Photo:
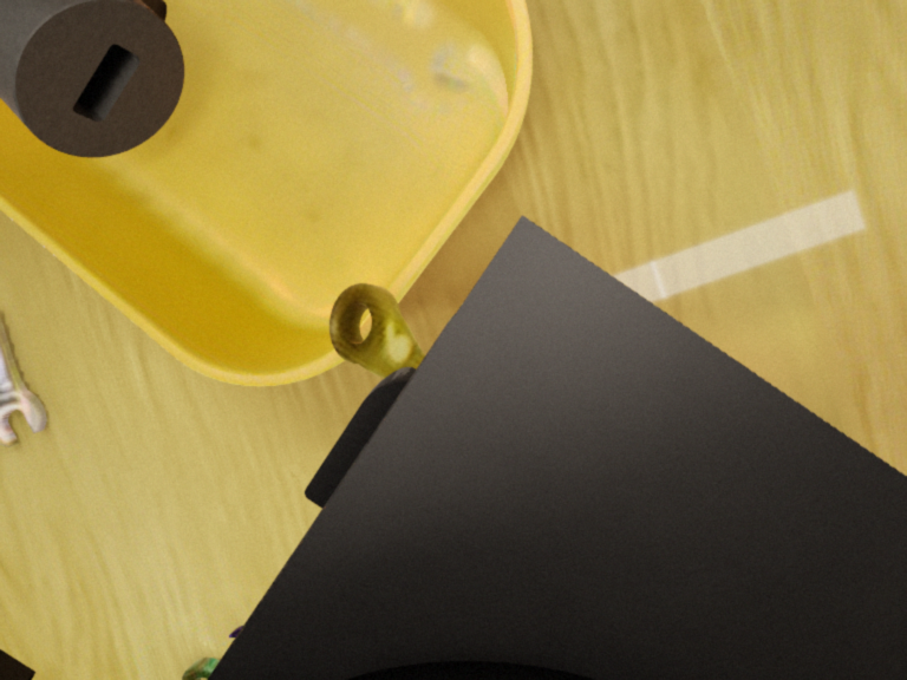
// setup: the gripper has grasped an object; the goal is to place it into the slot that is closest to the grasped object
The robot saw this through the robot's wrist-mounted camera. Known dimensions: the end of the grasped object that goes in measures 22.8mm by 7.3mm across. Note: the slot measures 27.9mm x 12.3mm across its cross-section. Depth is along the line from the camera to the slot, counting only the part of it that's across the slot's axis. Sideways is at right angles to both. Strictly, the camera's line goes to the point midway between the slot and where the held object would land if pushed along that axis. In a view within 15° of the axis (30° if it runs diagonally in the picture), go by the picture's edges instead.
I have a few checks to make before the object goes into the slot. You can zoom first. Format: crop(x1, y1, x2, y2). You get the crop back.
crop(0, 0, 470, 470)
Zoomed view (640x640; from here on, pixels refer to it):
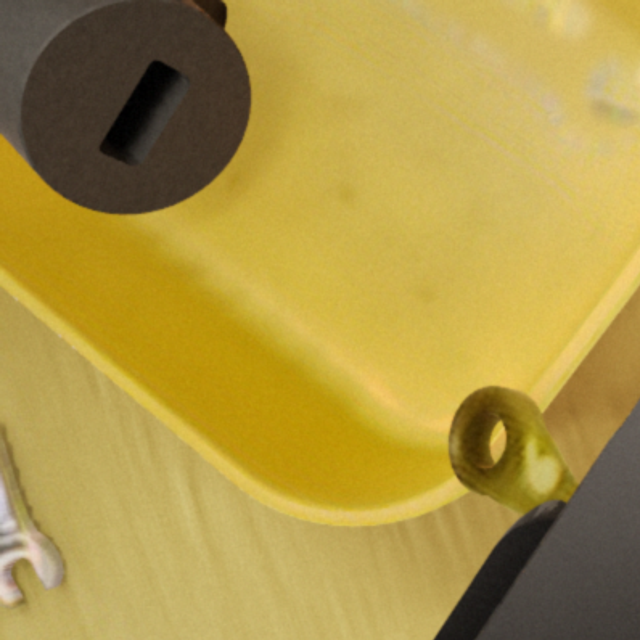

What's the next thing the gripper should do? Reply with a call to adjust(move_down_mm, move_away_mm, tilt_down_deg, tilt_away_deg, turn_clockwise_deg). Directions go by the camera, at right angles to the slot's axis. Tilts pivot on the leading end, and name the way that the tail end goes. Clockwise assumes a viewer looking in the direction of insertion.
adjust(3.4, -0.4, 0, 14, 9)

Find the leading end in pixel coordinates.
[466, 411]

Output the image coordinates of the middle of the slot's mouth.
[146, 115]

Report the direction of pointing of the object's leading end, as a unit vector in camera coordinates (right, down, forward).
[-0.64, -0.57, 0.52]

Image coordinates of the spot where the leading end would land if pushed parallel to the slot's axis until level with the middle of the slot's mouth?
[156, 107]

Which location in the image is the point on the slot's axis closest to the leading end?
[454, 422]

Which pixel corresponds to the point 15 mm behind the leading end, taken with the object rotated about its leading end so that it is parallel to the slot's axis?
[512, 457]
